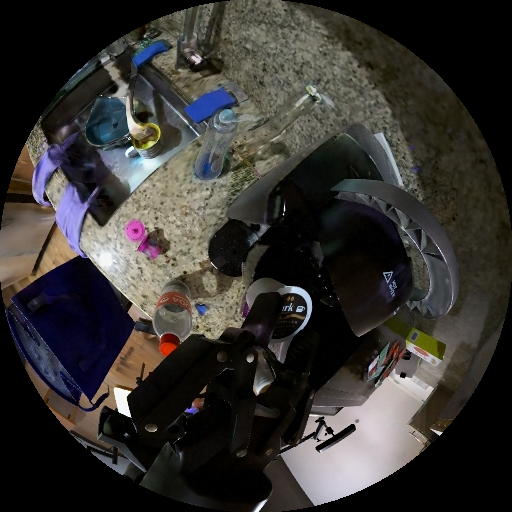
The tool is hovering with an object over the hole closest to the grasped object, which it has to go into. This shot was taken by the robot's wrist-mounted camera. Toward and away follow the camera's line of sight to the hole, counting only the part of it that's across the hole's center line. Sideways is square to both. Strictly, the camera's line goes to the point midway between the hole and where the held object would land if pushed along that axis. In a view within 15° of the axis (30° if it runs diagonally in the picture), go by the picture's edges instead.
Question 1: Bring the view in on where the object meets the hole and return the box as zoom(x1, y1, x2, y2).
zoom(170, 210, 350, 390)
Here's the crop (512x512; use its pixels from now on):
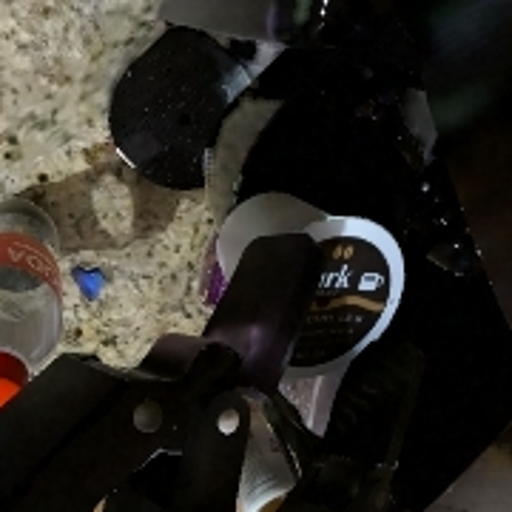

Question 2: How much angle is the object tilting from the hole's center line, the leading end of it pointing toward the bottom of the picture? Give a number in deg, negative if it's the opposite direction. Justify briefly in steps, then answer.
Leading end at (267, 241)
30 mm back along its center line: (306, 282)
If it were straight, that would be at (306, 280)
The difference has a component of 2.1 px toward the bottom of the picture
At about 3.41 px/mm, that's 2.1 / 3.41 = 0.6 mm
Its rear end leans asin(0.6 / 30) = 1° that way, so its leading end points toward the top of the picture
Answer: -1

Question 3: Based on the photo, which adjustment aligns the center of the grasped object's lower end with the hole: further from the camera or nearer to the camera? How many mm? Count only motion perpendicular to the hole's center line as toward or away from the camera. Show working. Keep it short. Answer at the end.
Leading end at (267, 241), hole at (345, 223)
Gap along the axis ≈ 3.7 mm
Pushed straight in, it lands at (262, 237)
Its miss has a component of 55.7 px nearer to the camera
Scale that way ≈ 2.24 px/mm
Offset = 55.7 / 2.24 = 24.9 mm
Answer: Further, 24.9 mm

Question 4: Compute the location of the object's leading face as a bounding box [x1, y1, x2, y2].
[216, 191, 314, 287]

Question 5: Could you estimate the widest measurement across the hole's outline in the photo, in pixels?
124 px

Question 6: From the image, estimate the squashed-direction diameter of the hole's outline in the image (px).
96 px

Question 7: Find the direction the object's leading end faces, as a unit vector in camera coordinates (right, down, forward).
[-0.34, -0.22, 0.91]
